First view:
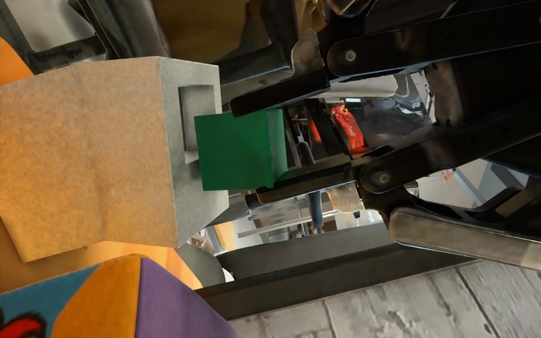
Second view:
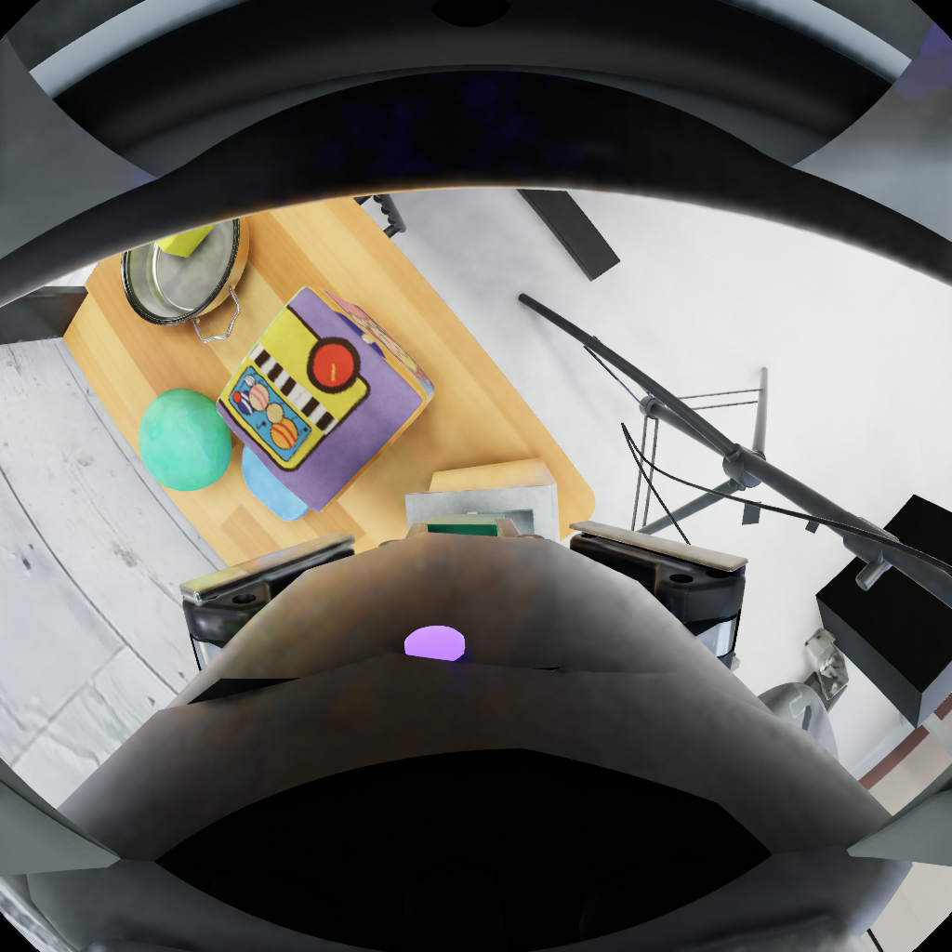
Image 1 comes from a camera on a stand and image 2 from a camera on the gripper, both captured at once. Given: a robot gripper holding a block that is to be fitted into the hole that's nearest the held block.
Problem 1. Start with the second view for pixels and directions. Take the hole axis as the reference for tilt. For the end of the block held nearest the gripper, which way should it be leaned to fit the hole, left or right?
left
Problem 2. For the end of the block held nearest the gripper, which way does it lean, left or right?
right
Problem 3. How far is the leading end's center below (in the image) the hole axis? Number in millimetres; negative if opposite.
1
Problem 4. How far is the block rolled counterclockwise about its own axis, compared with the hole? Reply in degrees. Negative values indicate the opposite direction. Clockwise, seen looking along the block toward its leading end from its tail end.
-3.3
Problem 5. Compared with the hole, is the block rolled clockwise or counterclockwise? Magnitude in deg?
Clockwise, 3.3 degrees
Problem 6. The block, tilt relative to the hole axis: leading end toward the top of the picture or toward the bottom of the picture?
Up
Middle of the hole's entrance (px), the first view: (200, 121)
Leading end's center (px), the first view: (212, 150)
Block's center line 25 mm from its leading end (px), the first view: (268, 145)
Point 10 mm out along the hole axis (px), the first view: (221, 121)
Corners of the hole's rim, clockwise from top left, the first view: (177, 83), (213, 84), (218, 151), (185, 164)
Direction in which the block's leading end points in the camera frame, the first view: [-0.97, 0.06, 0.25]
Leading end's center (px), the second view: (473, 545)
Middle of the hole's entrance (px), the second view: (501, 543)
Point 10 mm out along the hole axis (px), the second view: (497, 546)
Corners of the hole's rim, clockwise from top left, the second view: (467, 512), (533, 508), (536, 574), (471, 575)
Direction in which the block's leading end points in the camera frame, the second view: [0.17, -0.07, 0.98]
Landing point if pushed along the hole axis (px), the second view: (475, 543)
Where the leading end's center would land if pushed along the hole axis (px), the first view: (202, 150)
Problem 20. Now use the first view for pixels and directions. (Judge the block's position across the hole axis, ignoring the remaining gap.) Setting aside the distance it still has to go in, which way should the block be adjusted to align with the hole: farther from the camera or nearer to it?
Nearer
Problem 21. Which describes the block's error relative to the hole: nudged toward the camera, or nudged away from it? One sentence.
It's nudged away from the camera.
